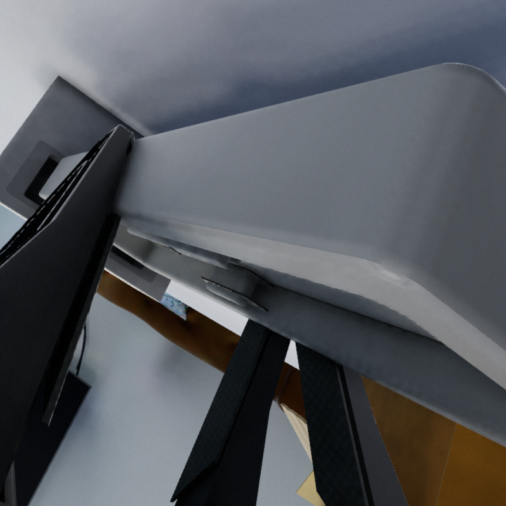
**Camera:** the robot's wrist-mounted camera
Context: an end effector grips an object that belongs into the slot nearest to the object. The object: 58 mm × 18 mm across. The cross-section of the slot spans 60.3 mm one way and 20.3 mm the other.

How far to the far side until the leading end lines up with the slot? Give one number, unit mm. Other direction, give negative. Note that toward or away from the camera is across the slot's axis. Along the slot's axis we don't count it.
-3
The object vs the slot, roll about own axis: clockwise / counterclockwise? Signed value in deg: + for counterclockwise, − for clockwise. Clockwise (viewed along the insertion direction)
-1
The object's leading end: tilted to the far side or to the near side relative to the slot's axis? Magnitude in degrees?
0°
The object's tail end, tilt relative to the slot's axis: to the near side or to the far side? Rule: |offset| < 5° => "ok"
ok
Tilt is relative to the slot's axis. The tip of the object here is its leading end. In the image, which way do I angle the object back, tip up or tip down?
Tip down
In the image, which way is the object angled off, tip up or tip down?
Tip up
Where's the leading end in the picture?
(107, 214)
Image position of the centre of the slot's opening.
(97, 212)
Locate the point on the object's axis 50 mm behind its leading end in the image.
(153, 225)
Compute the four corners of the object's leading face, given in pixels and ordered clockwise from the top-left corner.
(63, 157), (171, 231), (150, 269), (37, 195)
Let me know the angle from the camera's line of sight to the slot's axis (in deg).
16°
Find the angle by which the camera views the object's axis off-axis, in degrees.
17°
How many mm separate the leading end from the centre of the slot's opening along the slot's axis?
6 mm
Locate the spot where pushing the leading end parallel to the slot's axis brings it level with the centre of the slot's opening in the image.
(103, 213)
